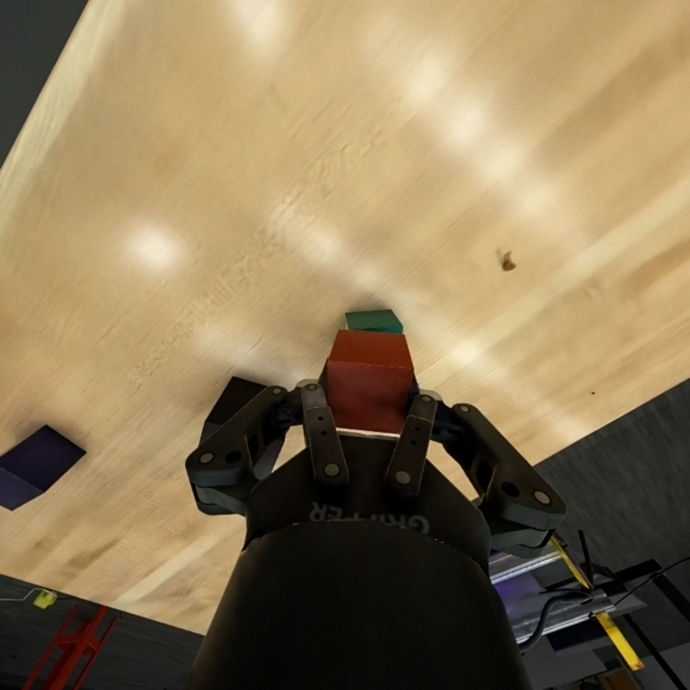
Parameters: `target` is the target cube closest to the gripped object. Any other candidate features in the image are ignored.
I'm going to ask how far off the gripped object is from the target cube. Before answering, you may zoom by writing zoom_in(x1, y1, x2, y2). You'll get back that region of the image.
zoom_in(280, 300, 410, 430)
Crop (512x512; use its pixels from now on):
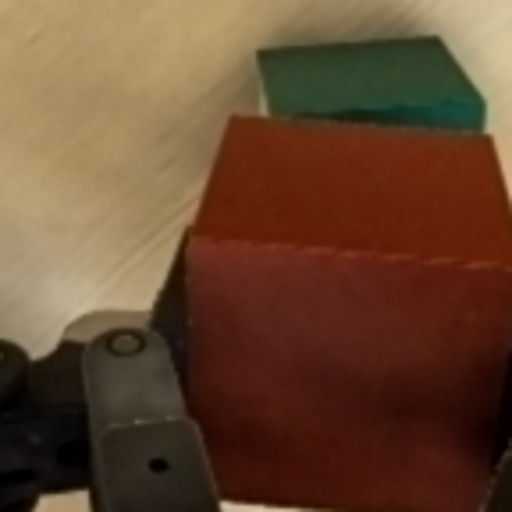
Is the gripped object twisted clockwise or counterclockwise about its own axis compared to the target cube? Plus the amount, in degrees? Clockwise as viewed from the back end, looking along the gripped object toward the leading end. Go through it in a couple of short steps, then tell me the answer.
Across its leading end, its midline runs from (224, 228) to (475, 249)
Matched to the target cube, that would run from (224, 238) to (476, 238)
So it's rolled about 6° clockwise
So: clockwise, 6 degrees
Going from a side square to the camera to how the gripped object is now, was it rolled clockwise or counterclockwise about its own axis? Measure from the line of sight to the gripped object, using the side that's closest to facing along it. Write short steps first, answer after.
Across its leading end, its midline runs from (224, 228) to (475, 249)
Square to the camera, that would run from (224, 233) to (476, 243)
So it's rolled about 3° clockwise
So: clockwise
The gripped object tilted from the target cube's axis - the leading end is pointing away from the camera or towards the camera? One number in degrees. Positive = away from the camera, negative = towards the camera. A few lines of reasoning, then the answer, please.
If it were straight, the gripped object would be seen about 30° from end-on
It's seen about 28° from end-on
Its back end leans 30 - 28 = 2° towards the camera, so its leading end points away from the camera
So: 2
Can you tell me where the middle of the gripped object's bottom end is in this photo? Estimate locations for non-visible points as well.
(349, 238)
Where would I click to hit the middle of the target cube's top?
(378, 206)
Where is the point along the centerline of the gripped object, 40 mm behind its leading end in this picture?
(345, 354)
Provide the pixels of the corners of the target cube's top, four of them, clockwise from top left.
(267, 116), (488, 99), (480, 288), (277, 304)
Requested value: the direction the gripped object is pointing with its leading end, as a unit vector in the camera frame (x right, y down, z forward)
[0.10, -0.42, 0.90]
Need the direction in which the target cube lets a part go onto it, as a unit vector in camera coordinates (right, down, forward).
[-0.06, -0.42, 0.90]
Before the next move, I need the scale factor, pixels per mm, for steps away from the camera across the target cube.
4.2
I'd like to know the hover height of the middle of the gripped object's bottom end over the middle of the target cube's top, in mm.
13.1 mm
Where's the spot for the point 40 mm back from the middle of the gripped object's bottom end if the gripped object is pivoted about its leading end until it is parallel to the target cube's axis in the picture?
(384, 355)
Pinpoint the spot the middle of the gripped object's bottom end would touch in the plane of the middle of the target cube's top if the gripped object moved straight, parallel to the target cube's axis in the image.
(340, 209)
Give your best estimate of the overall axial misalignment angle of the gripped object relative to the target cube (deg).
9 degrees
